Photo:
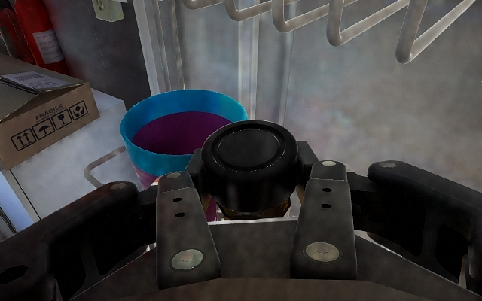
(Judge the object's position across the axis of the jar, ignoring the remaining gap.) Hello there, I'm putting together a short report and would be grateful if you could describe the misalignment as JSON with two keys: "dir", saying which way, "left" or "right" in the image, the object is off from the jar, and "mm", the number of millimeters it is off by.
{"dir": "left", "mm": 1.0}
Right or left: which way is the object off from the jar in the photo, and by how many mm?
Left, 1.0 mm
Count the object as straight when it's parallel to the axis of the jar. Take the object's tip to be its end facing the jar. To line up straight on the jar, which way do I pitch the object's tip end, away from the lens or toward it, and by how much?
Toward the lens, 2°
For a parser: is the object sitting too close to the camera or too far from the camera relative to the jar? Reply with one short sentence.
It is too far from the camera.
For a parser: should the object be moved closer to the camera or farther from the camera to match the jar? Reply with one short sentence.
It should be moved closer to the camera.
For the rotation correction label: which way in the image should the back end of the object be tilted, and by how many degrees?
Right, 7°
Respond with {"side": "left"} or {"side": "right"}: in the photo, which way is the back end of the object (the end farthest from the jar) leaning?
{"side": "left"}
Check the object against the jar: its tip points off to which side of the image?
Right
